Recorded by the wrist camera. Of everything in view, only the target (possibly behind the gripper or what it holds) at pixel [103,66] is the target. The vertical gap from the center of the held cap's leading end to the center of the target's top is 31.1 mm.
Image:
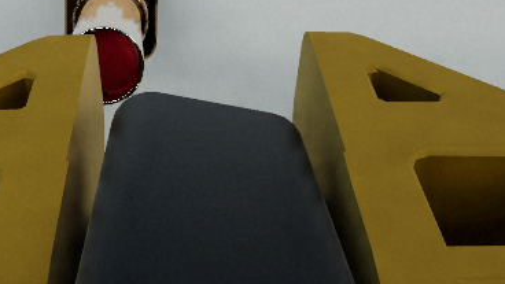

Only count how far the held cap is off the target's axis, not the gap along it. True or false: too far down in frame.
True
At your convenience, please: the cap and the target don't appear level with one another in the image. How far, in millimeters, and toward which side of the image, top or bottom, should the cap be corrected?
Toward the top, 3.4 mm
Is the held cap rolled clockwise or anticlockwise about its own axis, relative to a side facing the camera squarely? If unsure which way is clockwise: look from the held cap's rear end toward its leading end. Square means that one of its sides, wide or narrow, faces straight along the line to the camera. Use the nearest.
Clockwise
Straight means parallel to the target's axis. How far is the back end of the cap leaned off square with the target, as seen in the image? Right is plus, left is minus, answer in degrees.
-3.6°
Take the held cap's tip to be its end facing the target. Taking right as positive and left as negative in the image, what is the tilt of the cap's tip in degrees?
3.6°
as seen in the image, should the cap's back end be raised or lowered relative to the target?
it should be raised.
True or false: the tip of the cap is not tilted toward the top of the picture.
False
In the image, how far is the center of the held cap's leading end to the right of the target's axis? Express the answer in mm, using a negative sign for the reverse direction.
8.0
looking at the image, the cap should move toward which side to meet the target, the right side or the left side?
the left side
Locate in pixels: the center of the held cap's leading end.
(196, 191)
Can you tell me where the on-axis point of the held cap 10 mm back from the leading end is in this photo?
(199, 259)
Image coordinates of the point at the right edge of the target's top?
(145, 65)
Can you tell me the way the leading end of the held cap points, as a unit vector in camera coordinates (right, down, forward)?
[-0.04, -0.27, 0.96]
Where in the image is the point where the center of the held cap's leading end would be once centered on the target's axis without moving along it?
(90, 151)
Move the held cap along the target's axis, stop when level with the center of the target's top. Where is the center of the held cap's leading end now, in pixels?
(174, 94)
